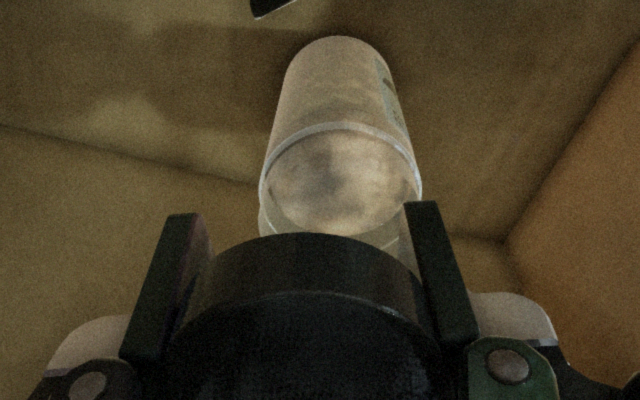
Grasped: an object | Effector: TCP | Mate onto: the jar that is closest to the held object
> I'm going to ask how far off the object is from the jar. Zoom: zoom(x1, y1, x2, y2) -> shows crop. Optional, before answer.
zoom(100, 10, 490, 400)
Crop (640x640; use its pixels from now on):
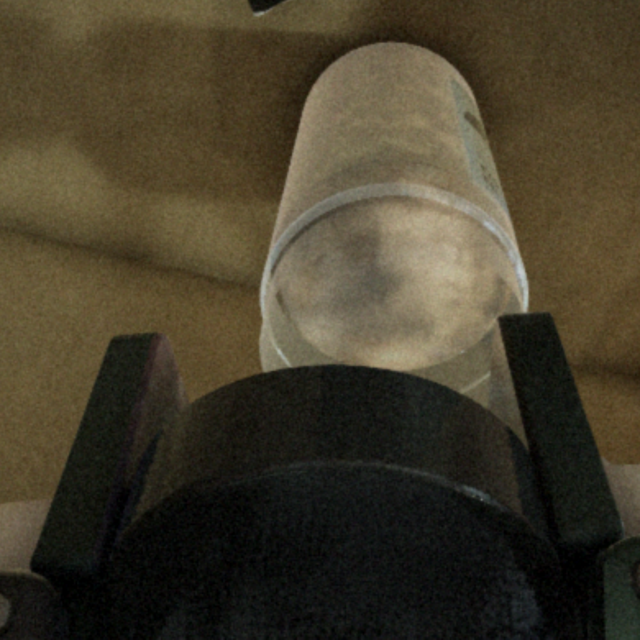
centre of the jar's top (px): (394,357)
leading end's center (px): (338,517)
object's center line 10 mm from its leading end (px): (335,598)
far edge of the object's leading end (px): (342,631)
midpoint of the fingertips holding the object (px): (339,369)
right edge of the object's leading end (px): (541,517)
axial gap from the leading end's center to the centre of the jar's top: 31 mm
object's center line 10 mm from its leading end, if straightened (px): (335,597)
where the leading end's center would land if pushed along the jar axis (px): (346,344)

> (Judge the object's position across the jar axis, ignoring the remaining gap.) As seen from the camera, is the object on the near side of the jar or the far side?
near

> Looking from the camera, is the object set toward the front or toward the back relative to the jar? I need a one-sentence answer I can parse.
It is set toward the front.

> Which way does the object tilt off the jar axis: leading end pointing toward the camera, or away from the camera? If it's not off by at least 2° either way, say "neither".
neither
